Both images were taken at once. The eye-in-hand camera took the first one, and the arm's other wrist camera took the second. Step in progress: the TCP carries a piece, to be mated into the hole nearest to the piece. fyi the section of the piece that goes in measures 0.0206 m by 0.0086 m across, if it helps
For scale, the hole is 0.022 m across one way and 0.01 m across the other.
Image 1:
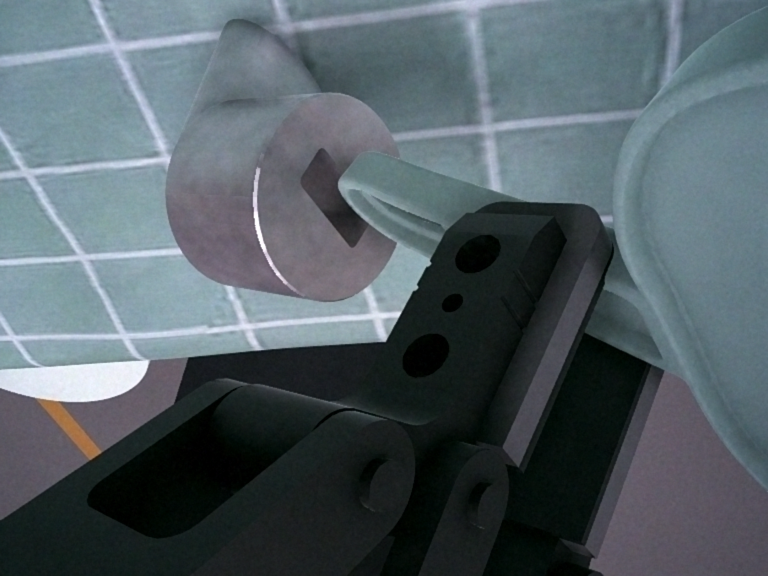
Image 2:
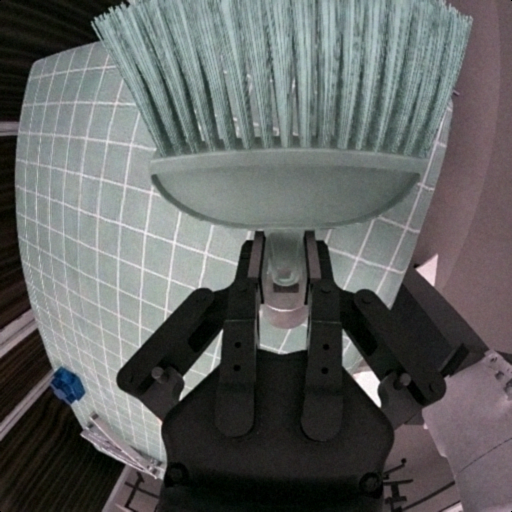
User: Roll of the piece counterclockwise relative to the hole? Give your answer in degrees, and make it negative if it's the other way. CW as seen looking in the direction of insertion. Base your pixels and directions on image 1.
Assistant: 1
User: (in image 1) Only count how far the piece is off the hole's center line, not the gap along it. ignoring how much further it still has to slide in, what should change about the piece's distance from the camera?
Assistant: make it closer
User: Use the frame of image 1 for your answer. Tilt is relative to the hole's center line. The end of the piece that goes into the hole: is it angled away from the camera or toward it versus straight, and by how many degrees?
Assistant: Away from the camera, 9°
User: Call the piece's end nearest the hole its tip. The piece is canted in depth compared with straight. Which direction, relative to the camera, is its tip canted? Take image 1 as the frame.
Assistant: Away from the camera
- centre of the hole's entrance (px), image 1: (337,199)
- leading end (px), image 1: (355,185)
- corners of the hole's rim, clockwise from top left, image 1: (322,145), (374,215), (352,250), (297,180)
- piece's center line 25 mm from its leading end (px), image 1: (431,215)
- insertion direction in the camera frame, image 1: [-0.73, -0.11, 0.67]
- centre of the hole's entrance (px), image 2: (285,287)
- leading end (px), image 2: (285,281)
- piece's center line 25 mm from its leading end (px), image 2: (285,268)
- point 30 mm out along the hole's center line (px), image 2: (285,263)
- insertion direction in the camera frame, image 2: [0.10, 0.69, 0.72]
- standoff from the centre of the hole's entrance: 3 mm
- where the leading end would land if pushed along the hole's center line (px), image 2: (285,284)
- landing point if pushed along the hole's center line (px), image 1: (344,185)
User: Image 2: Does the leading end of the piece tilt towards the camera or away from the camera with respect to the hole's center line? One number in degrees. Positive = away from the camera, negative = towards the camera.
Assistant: 15
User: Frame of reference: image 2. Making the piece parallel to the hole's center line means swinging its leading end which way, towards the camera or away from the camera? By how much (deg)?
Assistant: 15° towards
